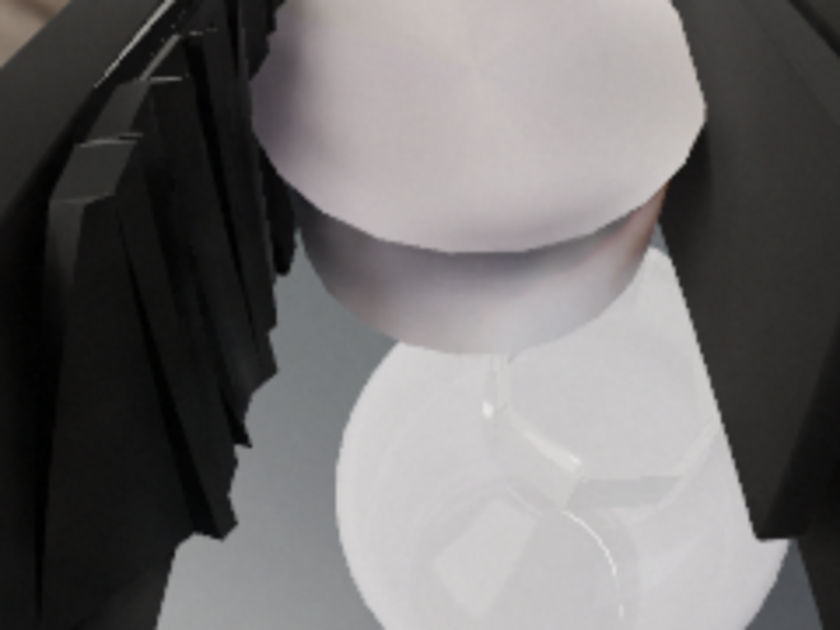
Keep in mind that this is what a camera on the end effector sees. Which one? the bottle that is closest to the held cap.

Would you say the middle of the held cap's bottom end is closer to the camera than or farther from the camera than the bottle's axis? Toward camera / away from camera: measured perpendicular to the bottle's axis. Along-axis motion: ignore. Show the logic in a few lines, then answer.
Lower end at (476,197), bottle at (619,357)
Gap along the axis ≈ 15.0 mm
Pushed straight on, it lands at (476,274)
Its miss has a component of 60.1 px farther from the camera
Scale that way ≈ 9.03 px/mm
Offset = 60.1 / 9.03 = 6.7 mm
Answer: farther

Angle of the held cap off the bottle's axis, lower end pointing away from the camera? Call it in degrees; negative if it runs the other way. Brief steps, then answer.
Lower end at (476,197)
10 mm back along its center line: (476,120)
If it were straight, that would be at (475,130)
The difference has a component of 10.3 px farther from the camera
At about 10.19 px/mm, that's 10.3 / 10.19 = 1.0 mm
Its upper end leans asin(1.0 / 10) = 6° that way, so its lower end points closer to the camera
Answer: -6
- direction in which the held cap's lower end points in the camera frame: [0.04, 0.68, 0.73]
